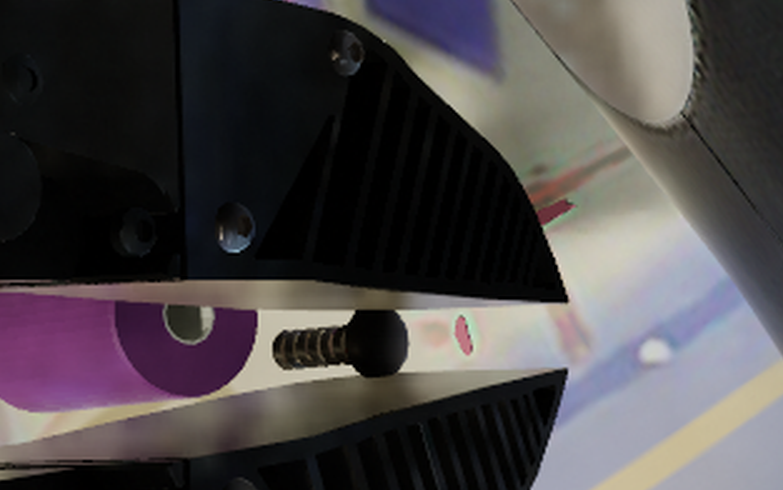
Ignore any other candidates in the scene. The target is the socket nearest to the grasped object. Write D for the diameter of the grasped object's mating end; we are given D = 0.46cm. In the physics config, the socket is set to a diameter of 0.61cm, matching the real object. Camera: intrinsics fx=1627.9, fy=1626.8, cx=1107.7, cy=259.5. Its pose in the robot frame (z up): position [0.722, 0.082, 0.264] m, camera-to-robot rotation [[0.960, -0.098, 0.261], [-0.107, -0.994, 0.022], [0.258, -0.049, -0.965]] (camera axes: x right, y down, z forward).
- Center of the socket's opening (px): (189, 315)
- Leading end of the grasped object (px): (273, 351)
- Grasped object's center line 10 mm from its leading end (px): (346, 344)
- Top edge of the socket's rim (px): (185, 288)
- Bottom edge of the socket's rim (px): (192, 341)
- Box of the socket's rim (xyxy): [165, 289, 212, 341]
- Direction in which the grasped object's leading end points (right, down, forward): [-0.96, 0.09, 0.28]
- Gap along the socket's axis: 12.3 mm
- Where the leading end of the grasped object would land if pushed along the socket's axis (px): (192, 361)

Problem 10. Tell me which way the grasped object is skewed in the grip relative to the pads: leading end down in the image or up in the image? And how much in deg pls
4° down

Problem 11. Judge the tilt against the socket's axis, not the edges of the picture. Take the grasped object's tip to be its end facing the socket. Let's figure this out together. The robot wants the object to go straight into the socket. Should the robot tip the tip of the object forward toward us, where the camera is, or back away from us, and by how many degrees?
Back away from us, 4 degrees.

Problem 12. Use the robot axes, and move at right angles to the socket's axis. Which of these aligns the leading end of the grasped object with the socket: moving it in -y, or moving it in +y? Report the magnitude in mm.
5.3 mm +y

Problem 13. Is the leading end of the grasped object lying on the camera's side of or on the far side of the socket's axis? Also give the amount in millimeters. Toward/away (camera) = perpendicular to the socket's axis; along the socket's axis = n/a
0.4 mm to the camera's side

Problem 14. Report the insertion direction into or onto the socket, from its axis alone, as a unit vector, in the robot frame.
[-0.82, 0.00, -0.58]

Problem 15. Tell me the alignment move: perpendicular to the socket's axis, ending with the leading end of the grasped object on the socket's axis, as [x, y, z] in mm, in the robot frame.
[0.1, 5.3, -0.2]
